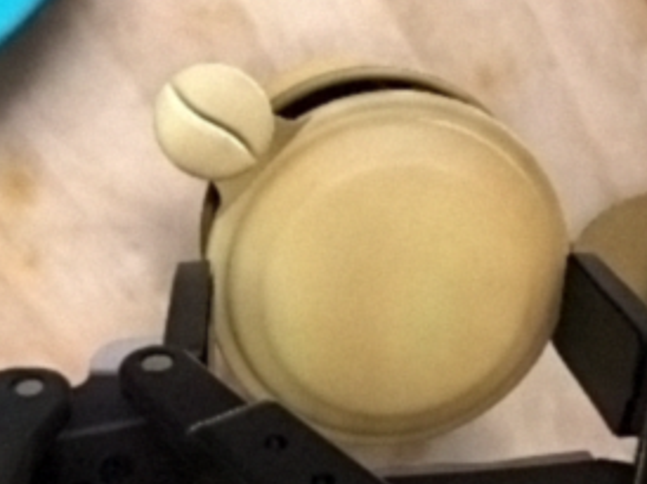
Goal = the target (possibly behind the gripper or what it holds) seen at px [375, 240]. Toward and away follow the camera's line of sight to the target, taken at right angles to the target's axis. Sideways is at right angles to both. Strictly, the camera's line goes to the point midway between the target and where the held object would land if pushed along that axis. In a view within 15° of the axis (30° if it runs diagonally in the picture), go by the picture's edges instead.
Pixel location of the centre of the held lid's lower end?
[392, 278]

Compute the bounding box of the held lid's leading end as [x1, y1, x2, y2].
[203, 90, 565, 441]

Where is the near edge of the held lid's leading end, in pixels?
[308, 111]

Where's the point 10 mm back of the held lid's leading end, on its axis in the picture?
[402, 296]

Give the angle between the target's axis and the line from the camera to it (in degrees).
25 deg

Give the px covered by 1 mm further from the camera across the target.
4.5

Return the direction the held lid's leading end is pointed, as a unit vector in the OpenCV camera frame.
[0.01, -0.31, 0.95]

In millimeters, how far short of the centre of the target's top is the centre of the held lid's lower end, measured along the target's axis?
5.7 mm

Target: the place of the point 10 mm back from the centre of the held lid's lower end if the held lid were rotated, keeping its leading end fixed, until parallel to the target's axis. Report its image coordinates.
[402, 301]

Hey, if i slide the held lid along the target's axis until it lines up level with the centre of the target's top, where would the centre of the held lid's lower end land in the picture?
[386, 267]

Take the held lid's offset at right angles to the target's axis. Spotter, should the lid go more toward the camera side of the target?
Yes

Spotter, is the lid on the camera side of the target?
No

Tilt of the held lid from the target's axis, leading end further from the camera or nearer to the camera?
further

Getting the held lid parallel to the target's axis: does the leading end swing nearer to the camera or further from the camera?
nearer

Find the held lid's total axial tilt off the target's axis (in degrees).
5 deg
